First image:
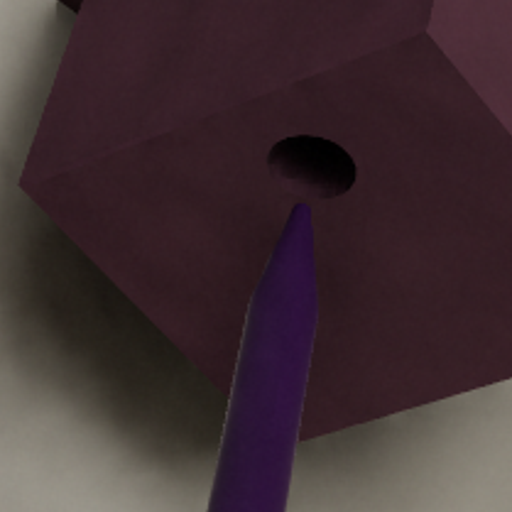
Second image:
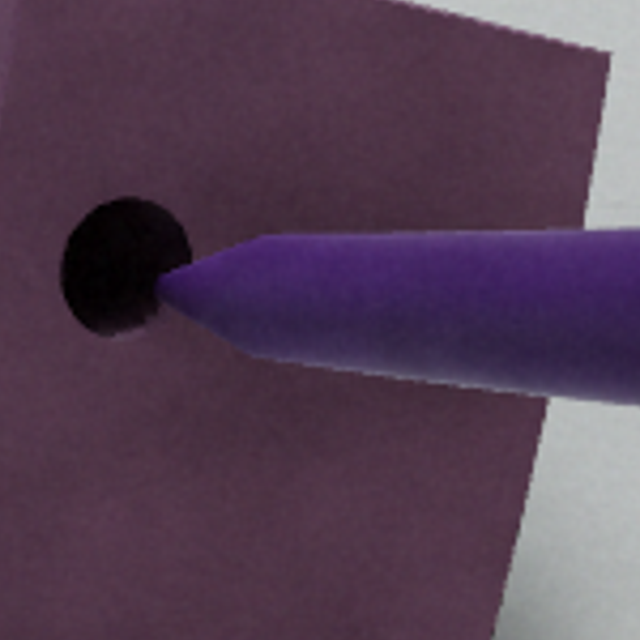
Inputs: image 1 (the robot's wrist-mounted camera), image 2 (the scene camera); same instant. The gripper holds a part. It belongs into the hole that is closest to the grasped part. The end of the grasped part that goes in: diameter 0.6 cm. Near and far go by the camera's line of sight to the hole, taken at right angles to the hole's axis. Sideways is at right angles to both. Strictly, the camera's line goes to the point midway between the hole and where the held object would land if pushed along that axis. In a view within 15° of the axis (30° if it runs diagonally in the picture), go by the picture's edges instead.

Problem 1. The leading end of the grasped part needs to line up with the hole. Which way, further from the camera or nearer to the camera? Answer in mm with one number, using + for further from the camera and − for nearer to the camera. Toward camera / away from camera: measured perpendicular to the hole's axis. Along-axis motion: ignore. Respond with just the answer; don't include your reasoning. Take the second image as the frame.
-0.5

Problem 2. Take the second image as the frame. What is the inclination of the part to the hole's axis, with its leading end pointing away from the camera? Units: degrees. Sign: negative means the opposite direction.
4

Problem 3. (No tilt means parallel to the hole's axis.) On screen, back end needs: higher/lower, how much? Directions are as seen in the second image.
Lower, 5°

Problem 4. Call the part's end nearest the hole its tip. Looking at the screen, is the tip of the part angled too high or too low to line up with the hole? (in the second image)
Too low
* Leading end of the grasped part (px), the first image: (302, 208)
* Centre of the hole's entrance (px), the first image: (311, 167)
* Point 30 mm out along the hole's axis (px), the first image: (250, 436)
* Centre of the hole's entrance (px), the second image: (127, 269)
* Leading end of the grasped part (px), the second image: (166, 288)
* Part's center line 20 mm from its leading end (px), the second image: (344, 301)
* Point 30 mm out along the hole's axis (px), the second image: (423, 356)
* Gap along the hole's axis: 4.4 mm
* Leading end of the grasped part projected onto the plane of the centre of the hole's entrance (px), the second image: (133, 278)
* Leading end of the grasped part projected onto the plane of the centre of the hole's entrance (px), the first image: (310, 172)
